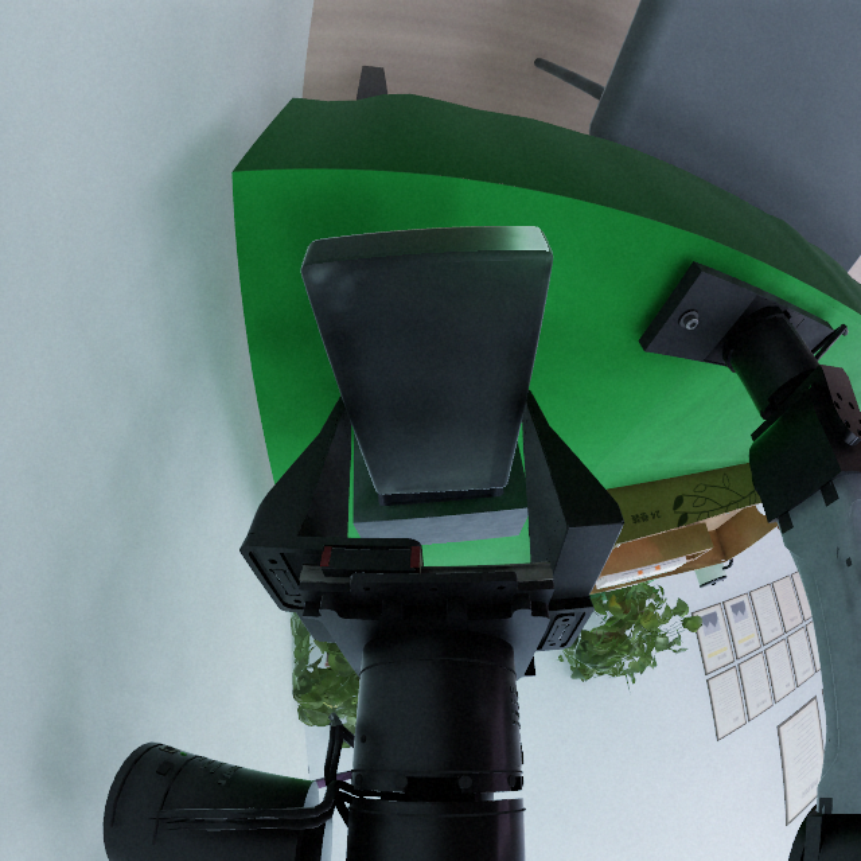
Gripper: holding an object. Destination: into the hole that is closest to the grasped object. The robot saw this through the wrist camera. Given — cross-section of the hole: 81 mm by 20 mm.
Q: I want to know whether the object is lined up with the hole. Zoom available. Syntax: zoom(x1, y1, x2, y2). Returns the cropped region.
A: zoom(200, 140, 680, 620)
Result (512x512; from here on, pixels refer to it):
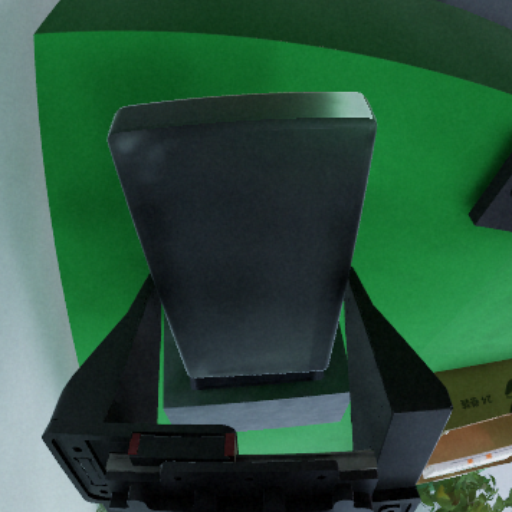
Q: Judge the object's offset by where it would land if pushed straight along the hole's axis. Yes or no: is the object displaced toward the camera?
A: Yes
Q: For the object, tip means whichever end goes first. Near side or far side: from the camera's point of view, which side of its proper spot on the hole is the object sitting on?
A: Near side
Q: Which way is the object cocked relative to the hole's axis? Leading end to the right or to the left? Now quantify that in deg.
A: right, 1 degree
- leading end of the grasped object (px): [257, 362]
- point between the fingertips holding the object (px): [252, 292]
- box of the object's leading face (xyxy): [189, 344, 326, 379]
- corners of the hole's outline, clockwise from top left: [189, 361], [319, 350], [324, 379], [190, 390]
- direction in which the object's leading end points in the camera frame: [0.05, 0.55, 0.84]
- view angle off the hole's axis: 26 degrees
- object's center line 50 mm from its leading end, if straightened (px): [256, 314]
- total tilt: 1 degree
